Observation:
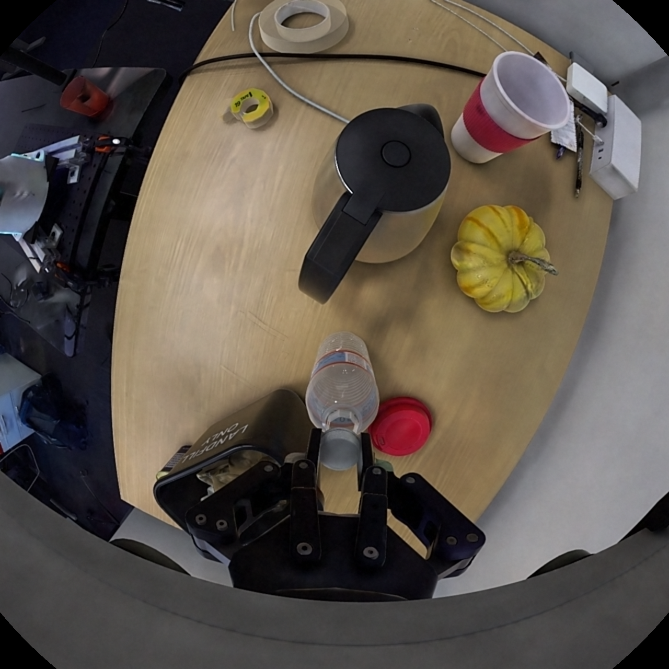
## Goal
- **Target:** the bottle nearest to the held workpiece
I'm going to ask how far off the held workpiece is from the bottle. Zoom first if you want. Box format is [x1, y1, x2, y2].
[300, 400, 400, 500]
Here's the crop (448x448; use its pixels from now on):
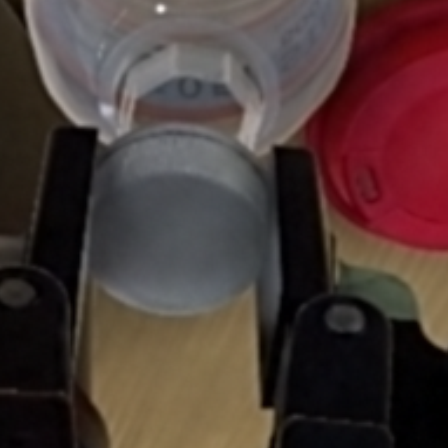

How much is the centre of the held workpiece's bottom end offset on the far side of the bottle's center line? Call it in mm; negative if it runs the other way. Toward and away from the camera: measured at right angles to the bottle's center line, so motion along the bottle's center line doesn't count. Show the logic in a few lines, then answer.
Leading end at [177, 200], bottle at [188, 129]
Gap along the axis ≈ 16.4 mm
Pushed straight on, it lands at [178, 144]
Its miss has a component of 14.6 px further from the camera
Scale that way ≈ 5.13 px/mm
Offset = 14.6 / 5.13 = 2.8 mm
Answer: 2.8

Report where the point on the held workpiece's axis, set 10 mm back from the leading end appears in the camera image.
[175, 238]

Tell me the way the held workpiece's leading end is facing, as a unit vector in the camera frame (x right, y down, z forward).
[0.04, -0.25, 0.97]
